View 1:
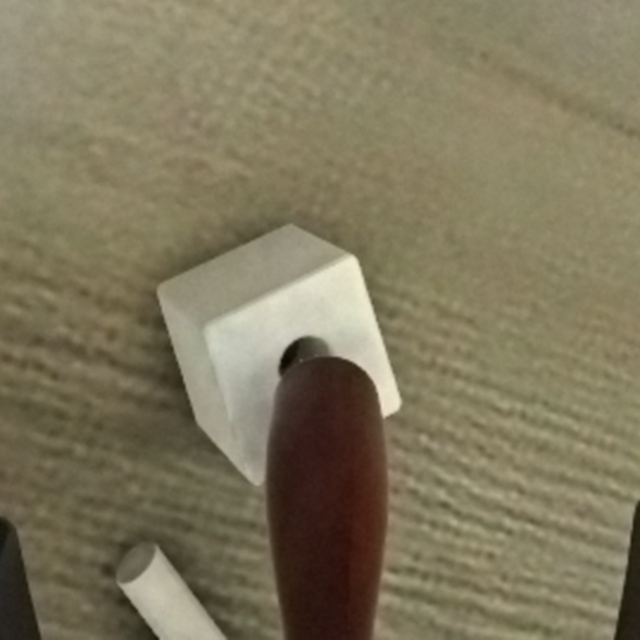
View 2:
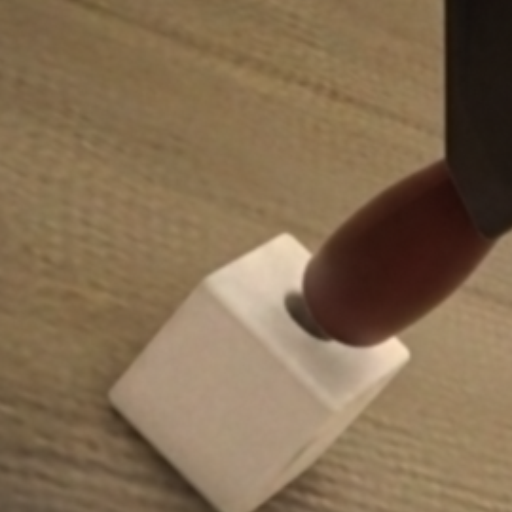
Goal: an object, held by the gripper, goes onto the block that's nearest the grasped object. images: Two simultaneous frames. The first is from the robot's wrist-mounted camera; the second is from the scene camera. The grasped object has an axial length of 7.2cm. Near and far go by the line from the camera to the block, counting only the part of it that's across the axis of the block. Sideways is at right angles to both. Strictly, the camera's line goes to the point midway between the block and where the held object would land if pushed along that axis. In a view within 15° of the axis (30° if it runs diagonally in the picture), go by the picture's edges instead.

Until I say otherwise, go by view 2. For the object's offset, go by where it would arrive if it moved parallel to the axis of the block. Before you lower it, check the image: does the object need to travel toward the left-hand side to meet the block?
Yes
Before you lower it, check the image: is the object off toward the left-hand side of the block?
No
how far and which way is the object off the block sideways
2 mm right
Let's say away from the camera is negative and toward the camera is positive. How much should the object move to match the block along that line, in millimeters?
-1 mm
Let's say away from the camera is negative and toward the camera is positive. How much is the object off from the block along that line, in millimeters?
+1 mm
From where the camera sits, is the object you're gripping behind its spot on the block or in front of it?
In front
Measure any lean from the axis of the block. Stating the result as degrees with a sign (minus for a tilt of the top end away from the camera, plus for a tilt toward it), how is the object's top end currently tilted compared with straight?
+28.3°
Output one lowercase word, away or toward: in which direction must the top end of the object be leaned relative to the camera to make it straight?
away
